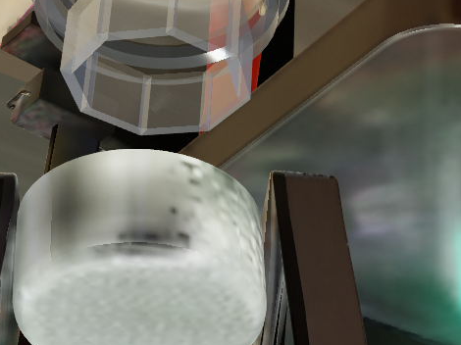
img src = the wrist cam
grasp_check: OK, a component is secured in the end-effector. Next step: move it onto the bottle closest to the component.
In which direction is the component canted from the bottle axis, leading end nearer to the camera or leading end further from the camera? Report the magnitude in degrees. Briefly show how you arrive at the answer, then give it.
If it were straight, the component would be seen about 62° from end-on
It's seen about 54° from end-on
Its rear end leans 62 - 54 = 8° nearer to the camera, so its leading end points further from the camera
So: Further, 8 degrees

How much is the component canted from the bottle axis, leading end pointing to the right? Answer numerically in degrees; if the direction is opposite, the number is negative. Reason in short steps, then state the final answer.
Leading end at (139, 230)
10 mm back along its center line: (137, 310)
If it were straight, that would be at (130, 316)
The difference has a component of 6.4 px to the right
At about 9.93 px/mm, that's 6.4 / 9.93 = 0.6 mm
Its rear end leans asin(0.6 / 10) = 3° that way, so its leading end points to the left
So: -3
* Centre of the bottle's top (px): (155, 84)
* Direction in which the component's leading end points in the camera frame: [0.03, -0.82, 0.58]
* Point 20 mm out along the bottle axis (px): (140, 243)
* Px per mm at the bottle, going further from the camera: 5.2
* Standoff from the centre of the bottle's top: 18.4 mm
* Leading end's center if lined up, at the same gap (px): (141, 229)
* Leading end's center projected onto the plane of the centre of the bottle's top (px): (152, 85)
